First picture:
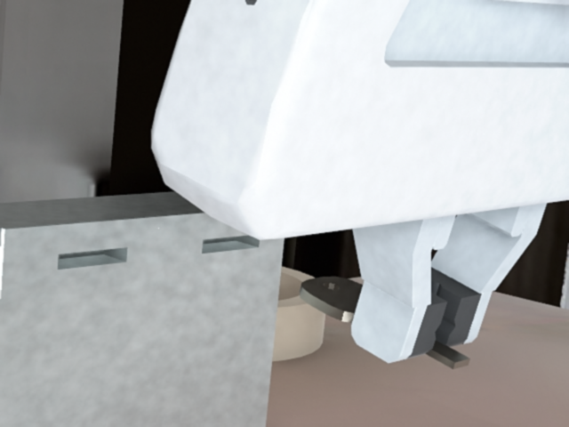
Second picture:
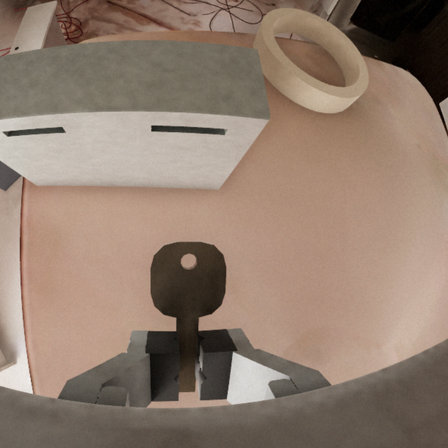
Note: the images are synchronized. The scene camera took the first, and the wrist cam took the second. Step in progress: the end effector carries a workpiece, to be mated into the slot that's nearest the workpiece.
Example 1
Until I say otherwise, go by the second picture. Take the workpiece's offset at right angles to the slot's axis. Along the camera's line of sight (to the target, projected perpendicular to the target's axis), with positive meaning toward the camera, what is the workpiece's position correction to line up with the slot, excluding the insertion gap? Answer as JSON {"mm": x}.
{"mm": 4.3}
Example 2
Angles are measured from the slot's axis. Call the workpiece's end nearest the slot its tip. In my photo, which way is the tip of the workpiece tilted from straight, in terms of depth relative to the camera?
Toward the camera
